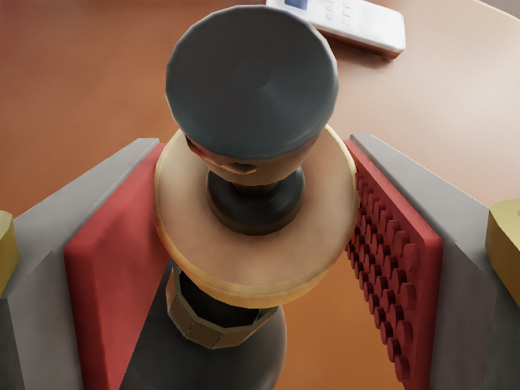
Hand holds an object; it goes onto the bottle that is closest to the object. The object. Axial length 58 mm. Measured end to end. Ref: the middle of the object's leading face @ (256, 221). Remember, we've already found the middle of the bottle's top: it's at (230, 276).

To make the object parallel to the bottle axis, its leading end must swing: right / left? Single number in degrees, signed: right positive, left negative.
-15.5
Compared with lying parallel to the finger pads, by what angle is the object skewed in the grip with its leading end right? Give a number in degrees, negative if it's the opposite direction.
-0.1
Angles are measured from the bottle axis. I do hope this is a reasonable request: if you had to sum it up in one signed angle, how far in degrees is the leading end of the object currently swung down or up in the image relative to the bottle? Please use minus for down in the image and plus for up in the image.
+11.1°
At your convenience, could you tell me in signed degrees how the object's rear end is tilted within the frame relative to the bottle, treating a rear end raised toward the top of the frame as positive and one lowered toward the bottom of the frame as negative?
-11.1°
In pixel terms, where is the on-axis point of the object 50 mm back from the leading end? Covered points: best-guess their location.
(253, 109)
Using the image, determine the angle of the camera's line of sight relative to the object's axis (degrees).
15.8 degrees
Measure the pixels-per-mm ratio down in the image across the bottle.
3.4
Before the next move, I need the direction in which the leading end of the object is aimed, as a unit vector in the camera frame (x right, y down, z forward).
[0.00, 0.32, 0.95]
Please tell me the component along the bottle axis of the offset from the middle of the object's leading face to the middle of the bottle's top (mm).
34.5 mm
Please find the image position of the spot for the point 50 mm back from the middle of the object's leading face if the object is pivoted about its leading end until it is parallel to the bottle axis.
(355, 58)
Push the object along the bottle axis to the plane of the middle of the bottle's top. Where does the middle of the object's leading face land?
(223, 276)
